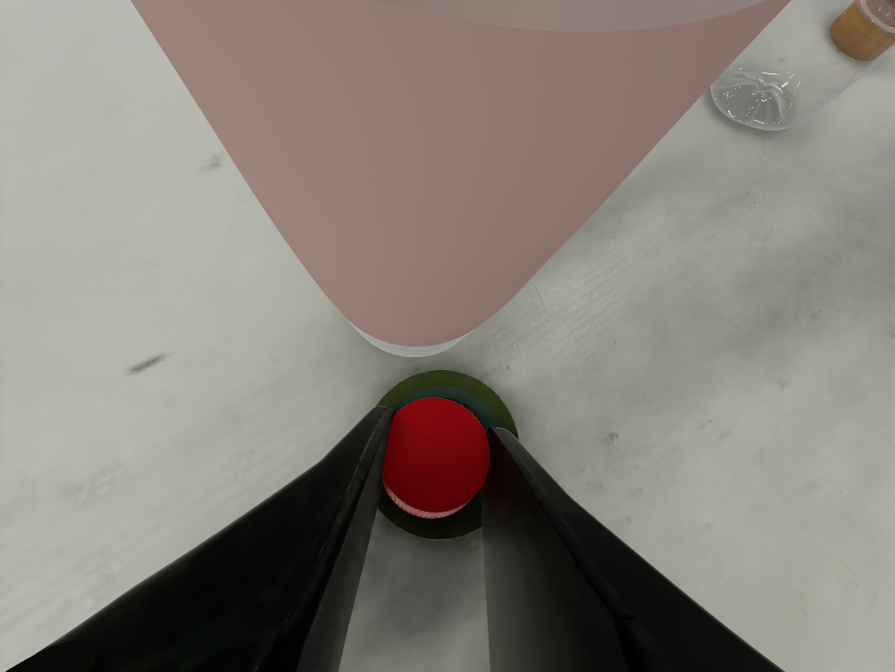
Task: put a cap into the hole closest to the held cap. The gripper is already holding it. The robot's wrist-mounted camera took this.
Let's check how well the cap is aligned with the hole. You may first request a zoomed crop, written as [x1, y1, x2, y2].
[340, 320, 560, 540]
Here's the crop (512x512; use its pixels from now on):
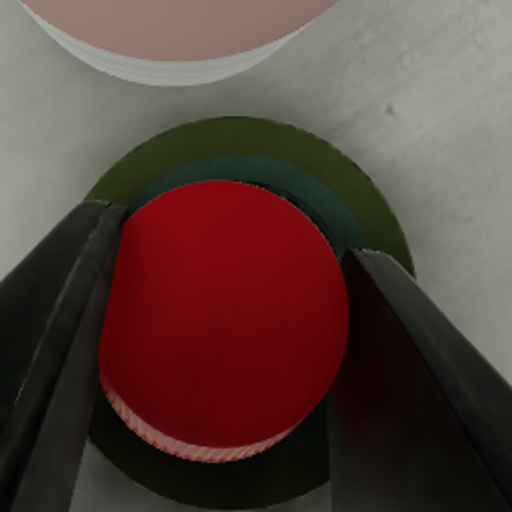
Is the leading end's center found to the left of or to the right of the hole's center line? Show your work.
Leading end at (214, 323), hole at (238, 302)
Gap along the axis ≈ 9.4 mm
Pushed straight in, it lands at (210, 315)
Its miss has a component of 28.5 px left
Scale that way ≈ 6.97 px/mm
Offset = 28.5 / 6.97 = 4.1 mm
So: Left
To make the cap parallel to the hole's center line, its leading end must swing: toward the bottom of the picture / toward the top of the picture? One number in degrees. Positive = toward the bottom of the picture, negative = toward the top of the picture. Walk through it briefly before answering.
Leading end at (214, 323)
10 mm back along its center line: (222, 301)
If it were straight, that would be at (220, 333)
The difference has a component of 31.6 px toward the top of the picture
At about 9.01 px/mm, that's 31.6 / 9.01 = 3.5 mm
Its back end leans asin(3.5 / 10) = 20° that way, so its leading end points toward the bottom of the picture
So: -20
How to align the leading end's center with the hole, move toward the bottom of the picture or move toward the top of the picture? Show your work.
Leading end at (214, 323), hole at (238, 302)
Gap along the axis ≈ 9.4 mm
Pushed straight in, it lands at (210, 315)
Its miss has a component of 12.3 px toward the bottom of the picture
Scale that way ≈ 7.44 px/mm
Offset = 12.3 / 7.44 = 1.7 mm
So: Up
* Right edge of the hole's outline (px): (356, 301)
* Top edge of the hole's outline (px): (239, 180)
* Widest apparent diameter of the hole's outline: 255 px
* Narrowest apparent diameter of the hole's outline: 238 px
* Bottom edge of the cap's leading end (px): (217, 462)
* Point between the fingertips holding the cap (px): (232, 220)
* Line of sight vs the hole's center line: 8 deg
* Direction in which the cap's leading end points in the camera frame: [-0.13, 0.57, 0.81]
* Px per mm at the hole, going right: 6.9
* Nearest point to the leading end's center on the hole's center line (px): (245, 309)
